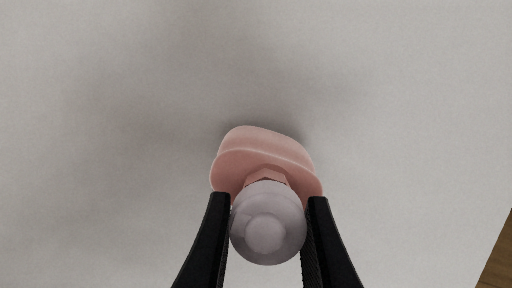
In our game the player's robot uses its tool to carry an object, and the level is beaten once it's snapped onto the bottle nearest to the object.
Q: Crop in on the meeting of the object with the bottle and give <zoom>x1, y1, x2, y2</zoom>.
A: <zoom>200, 140, 320, 260</zoom>
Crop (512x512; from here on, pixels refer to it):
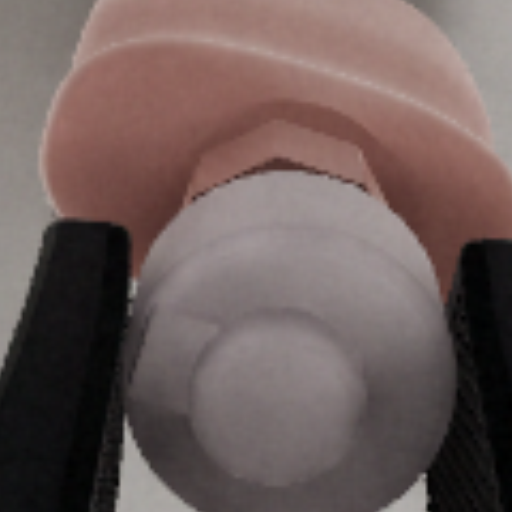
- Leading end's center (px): [286, 312]
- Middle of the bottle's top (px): [286, 273]
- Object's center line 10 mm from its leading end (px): [288, 363]
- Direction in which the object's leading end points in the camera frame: [0.02, -0.22, 0.98]
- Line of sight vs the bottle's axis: 18°
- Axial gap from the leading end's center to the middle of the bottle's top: 1 mm
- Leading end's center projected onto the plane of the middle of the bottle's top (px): [286, 308]

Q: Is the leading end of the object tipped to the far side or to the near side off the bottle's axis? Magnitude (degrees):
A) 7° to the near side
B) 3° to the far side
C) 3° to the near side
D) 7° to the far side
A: C

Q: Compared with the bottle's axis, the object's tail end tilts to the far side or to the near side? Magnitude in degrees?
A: 3° to the far side

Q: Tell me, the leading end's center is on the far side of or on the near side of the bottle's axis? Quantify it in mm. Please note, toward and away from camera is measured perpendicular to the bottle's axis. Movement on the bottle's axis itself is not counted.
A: 3 mm to the far side
